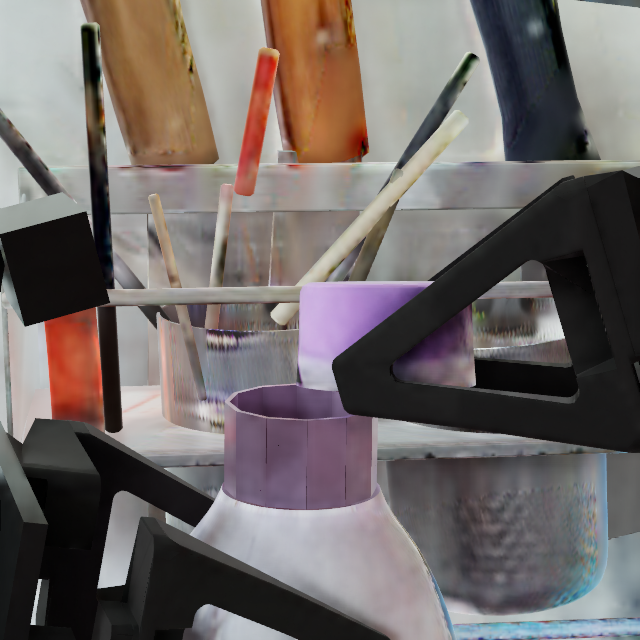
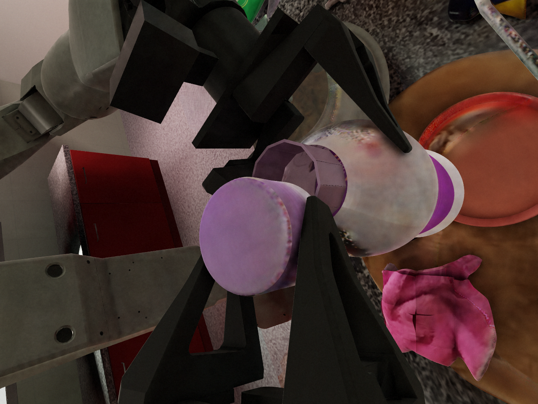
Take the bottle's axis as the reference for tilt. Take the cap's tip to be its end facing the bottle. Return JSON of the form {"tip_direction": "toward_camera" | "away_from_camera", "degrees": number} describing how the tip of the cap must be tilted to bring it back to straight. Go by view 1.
{"tip_direction": "away_from_camera", "degrees": 9}
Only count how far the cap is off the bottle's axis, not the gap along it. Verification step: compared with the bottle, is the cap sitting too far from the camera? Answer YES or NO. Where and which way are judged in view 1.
NO
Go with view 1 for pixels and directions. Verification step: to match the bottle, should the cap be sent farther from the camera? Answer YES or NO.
YES
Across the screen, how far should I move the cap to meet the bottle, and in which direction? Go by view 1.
23.0 mm to the left
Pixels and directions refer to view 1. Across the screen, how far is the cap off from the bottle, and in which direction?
23.0 mm to the right
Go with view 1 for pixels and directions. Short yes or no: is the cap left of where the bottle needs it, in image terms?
No
